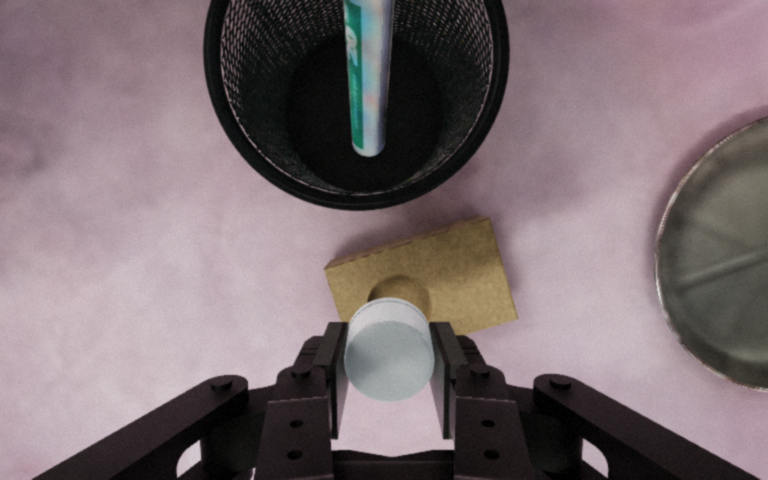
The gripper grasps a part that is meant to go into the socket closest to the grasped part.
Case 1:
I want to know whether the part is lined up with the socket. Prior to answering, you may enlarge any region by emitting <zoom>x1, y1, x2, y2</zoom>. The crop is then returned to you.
<zoom>290, 230, 460, 400</zoom>
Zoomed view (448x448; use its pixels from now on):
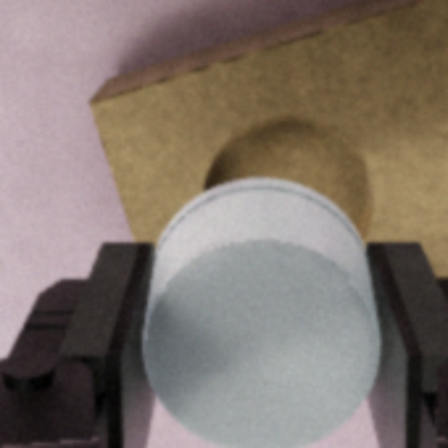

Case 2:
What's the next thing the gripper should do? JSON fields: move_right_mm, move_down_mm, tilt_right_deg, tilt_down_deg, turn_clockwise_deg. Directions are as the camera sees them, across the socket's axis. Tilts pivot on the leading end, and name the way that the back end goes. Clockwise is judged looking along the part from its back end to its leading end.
{"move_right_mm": 5.2, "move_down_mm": 1.5, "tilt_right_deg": 0, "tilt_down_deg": -8, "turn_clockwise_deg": 0}
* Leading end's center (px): [260, 279]
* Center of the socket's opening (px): [288, 201]
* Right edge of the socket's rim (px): [374, 201]
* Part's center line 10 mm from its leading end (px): [261, 315]
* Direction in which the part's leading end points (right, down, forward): [0.01, -0.24, 0.97]
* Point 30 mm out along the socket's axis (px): [294, 252]
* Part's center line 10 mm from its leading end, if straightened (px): [261, 304]
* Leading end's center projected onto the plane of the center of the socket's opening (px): [259, 192]
